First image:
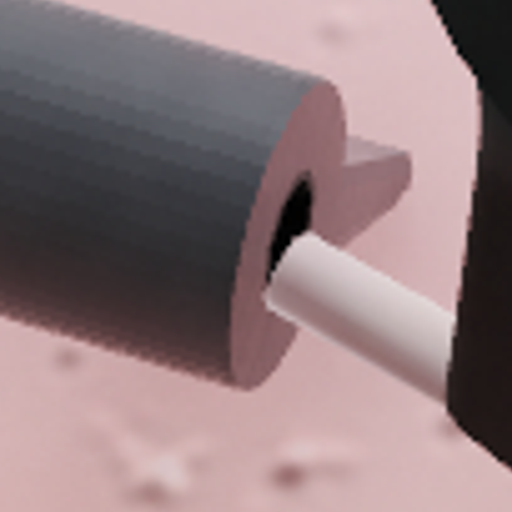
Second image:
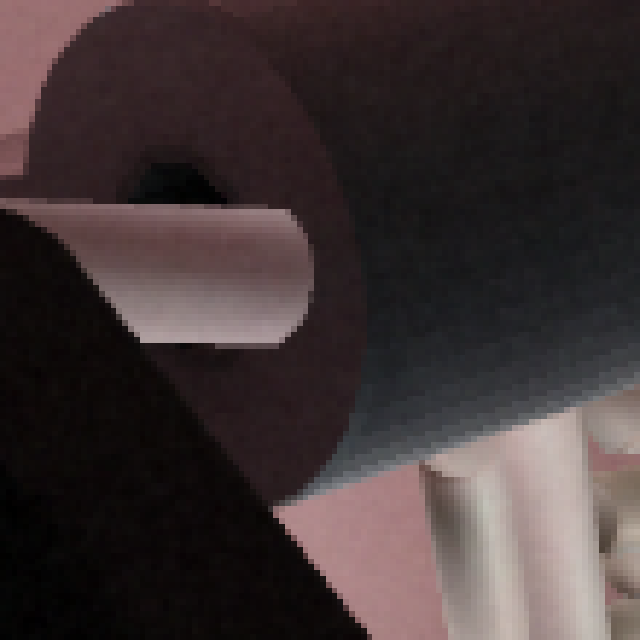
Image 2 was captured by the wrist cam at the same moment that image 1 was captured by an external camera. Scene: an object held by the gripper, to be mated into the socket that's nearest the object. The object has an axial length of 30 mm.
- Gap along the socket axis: 2.0 mm
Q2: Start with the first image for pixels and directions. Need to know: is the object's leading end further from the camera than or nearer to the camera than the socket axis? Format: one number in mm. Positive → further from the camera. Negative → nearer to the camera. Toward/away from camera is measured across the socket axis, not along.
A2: -7.5
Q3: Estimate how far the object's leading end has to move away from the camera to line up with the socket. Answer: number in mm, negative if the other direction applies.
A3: 7.5
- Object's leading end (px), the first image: (282, 266)
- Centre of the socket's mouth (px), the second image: (186, 258)
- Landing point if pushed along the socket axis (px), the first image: (250, 257)
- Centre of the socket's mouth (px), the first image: (290, 238)
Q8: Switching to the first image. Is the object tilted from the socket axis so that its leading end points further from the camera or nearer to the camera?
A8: Nearer
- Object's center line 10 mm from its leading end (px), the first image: (427, 349)
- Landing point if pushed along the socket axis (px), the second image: (320, 264)
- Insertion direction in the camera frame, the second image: [0.77, -0.22, 0.60]
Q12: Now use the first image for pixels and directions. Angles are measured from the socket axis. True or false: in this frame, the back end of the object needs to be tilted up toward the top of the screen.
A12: True
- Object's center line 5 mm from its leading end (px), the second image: (166, 274)
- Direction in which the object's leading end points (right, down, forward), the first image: [-0.87, -0.49, 0.00]
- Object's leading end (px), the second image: (278, 276)
